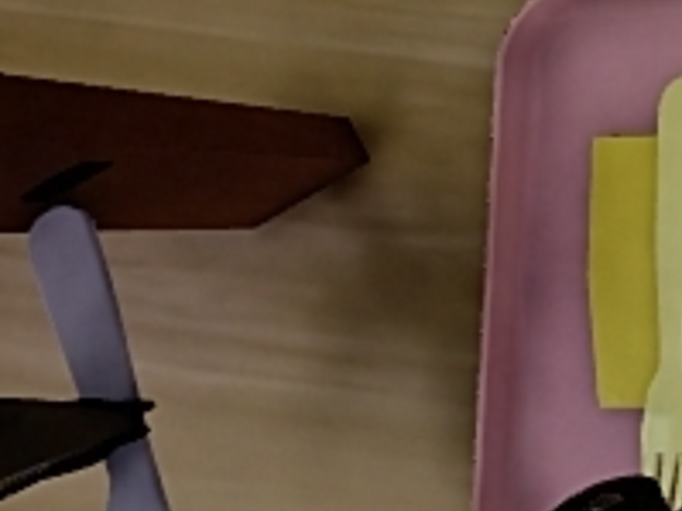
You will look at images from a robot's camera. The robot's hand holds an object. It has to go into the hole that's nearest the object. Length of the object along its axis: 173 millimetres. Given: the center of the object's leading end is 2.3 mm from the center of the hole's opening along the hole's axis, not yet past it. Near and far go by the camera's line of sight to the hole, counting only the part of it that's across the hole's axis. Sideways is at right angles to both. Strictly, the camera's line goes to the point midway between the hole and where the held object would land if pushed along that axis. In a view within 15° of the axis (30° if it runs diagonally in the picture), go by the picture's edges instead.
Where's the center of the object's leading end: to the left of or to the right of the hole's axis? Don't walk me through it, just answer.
Left
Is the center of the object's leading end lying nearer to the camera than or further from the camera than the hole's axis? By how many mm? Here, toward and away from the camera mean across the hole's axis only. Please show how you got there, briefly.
Leading end at (52, 211), hole at (64, 181)
Gap along the axis ≈ 2.3 mm
Pushed straight in, it lands at (49, 205)
Its miss has a component of 22.4 px further from the camera
Scale that way ≈ 1.62 px/mm
Offset = 22.4 / 1.62 = 13.8 mm
Answer: Further, 13.8 mm
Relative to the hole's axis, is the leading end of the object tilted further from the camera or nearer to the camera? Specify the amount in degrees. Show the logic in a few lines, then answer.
If it were straight, the object would be seen about 64° from end-on
It's seen about 59° from end-on
Its tail end leans 64 - 59 = 5° nearer to the camera, so its leading end points further from the camera
Answer: Further, 5°
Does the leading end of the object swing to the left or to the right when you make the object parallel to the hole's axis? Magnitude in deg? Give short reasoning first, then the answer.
Leading end at (52, 211)
50 mm back along its center line: (93, 356)
If it were straight, that would be at (120, 355)
The difference has a component of 25.3 px to the left
At about 6.3 px/mm, that's 25.3 / 6.3 = 4.0 mm
Its tail end leans asin(4.0 / 50) = 5° that way, so its leading end points to the right
Answer: Left, 5°
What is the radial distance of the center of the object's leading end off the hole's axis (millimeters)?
14.4 mm
